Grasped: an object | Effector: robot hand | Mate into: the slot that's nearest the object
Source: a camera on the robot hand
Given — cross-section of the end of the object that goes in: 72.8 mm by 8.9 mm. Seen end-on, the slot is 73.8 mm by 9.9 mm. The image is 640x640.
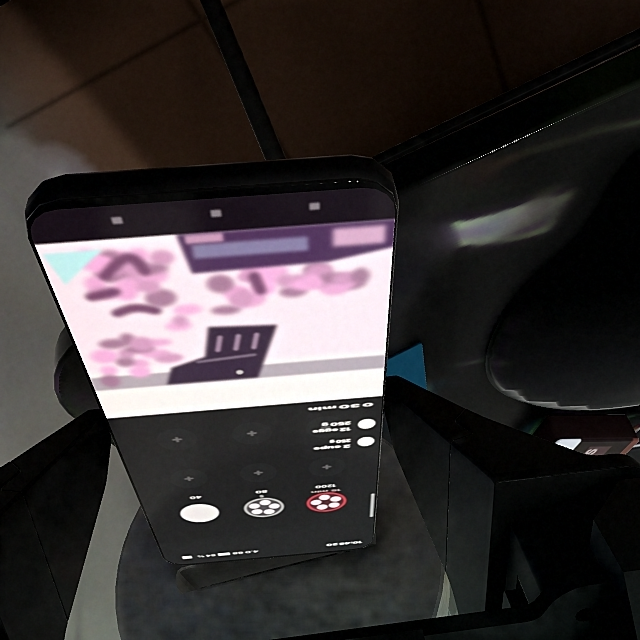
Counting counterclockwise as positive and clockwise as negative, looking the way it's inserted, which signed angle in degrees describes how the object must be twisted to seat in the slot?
5°
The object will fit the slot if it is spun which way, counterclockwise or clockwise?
counterclockwise
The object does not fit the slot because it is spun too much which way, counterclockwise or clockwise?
clockwise
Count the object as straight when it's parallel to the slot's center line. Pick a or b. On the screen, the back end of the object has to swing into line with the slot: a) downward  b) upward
a
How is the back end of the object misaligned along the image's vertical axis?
Tilted up
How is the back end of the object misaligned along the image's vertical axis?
Tilted up
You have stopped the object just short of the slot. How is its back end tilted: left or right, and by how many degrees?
Right, 10°
